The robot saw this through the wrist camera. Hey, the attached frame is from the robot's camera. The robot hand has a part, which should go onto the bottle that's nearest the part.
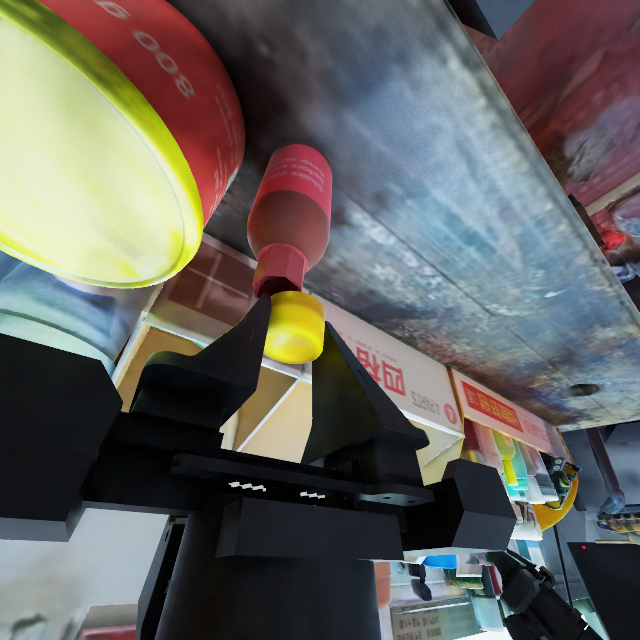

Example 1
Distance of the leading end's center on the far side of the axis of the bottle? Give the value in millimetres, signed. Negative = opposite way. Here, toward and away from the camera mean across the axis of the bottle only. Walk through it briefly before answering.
Leading end at [295, 309], bottle at [277, 292]
Gap along the axis ≈ 6.7 mm
Pushed straight on, it lands at [296, 300]
Its miss has a component of 5.1 px further from the camera
Scale that way ≈ 1.17 px/mm
Offset = 5.1 / 1.17 = 4.4 mm
So: 4.4
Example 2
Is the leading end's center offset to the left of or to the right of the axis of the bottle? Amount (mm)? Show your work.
Leading end at [295, 309], bottle at [277, 292]
Gap along the axis ≈ 6.7 mm
Pushed straight on, it lands at [296, 300]
Its miss has a component of 20.7 px to the right
Scale that way ≈ 1.77 px/mm
Offset = 20.7 / 1.77 = 11.7 mm
So: right, 11.7 mm
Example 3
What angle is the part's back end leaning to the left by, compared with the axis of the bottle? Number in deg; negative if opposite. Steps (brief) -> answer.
Leading end at [295, 309]
20 mm back along its center line: [290, 338]
If it were straight, that would be at [291, 338]
The difference has a component of 0.8 px to the left
At about 1.93 px/mm, that's 0.8 / 1.93 = 0.4 mm
Its back end leans asin(0.4 / 20) = 1° that way, so its leading end points to the right
So: 1
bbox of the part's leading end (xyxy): [266, 288, 324, 326]
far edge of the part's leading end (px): [291, 326]
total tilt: 1°
